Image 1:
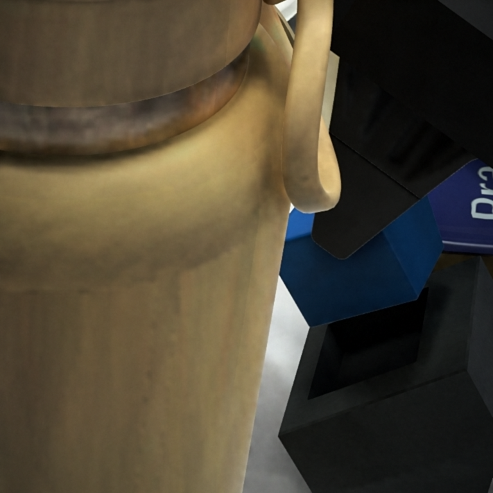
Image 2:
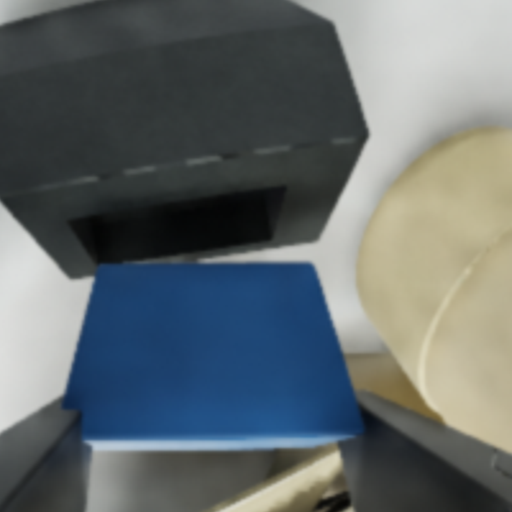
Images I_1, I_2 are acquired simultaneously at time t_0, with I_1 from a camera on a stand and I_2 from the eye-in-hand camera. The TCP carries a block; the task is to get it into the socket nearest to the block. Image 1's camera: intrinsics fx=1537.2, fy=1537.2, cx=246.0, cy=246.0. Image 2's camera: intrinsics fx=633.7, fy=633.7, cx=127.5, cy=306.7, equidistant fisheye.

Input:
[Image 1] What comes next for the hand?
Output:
Tilt the block's rear end 6 degrees left and 5 degrees toward the camera, pivoting on its leading end. Turn it 5 degrees counterclockwise, as seen from its rear end. Shift the block 9.8 mm left and 5.8 mm away from the camera. Then slide it straight in.

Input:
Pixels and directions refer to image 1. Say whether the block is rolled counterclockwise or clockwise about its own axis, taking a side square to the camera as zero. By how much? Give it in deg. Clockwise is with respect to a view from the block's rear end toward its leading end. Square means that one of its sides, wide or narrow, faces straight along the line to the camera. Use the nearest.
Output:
clockwise, 22 degrees

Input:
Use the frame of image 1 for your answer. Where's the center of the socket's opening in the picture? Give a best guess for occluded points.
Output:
(369, 342)

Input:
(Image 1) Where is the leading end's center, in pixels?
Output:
(378, 287)

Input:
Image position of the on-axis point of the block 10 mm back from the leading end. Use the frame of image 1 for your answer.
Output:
(365, 256)

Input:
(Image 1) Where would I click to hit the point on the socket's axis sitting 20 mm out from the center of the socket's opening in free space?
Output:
(338, 286)

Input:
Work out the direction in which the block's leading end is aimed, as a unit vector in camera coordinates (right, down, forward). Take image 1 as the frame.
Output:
[0.39, 0.88, 0.26]

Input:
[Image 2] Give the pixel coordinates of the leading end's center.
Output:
(201, 290)

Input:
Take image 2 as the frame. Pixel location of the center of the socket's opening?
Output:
(181, 231)

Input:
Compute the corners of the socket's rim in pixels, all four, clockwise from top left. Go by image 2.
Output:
(65, 220), (287, 184), (272, 240), (97, 268)

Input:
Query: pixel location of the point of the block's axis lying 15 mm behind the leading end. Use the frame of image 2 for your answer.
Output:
(203, 370)

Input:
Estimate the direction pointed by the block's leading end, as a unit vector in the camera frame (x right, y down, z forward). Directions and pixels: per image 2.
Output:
[0.00, -0.96, 0.27]

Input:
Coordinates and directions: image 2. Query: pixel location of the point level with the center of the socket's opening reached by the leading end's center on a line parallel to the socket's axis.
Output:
(188, 211)

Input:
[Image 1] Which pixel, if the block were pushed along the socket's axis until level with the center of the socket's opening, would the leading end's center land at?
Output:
(403, 332)
